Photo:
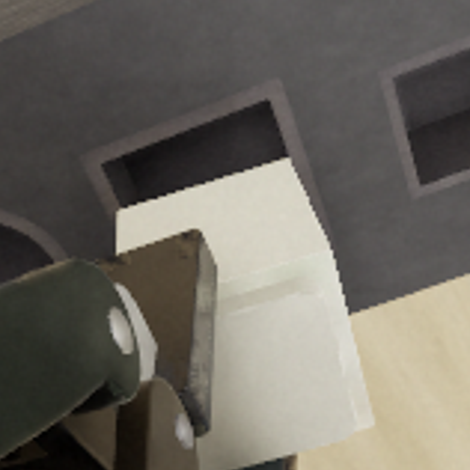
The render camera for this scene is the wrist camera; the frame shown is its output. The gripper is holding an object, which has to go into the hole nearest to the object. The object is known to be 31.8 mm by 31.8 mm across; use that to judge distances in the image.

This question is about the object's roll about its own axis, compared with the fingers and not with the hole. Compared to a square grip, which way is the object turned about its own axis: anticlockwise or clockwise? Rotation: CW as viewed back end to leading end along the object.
Clockwise
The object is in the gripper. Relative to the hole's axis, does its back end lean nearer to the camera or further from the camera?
Nearer
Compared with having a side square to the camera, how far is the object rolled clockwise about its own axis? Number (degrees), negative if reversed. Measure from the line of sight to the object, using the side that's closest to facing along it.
-4.9
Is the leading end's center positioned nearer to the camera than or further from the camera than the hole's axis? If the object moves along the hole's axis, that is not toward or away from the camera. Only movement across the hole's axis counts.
Nearer
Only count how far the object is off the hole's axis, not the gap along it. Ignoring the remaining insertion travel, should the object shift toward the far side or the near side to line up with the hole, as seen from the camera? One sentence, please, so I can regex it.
It should shift toward the far side.
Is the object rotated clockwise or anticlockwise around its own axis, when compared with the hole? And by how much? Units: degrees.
Clockwise, 4.3°
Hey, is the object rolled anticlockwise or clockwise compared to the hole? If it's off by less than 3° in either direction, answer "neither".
Clockwise
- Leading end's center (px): (226, 261)
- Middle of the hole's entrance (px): (213, 206)
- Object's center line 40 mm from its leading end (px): (251, 379)
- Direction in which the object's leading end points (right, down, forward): [-0.05, -0.49, 0.87]
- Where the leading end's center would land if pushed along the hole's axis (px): (212, 190)
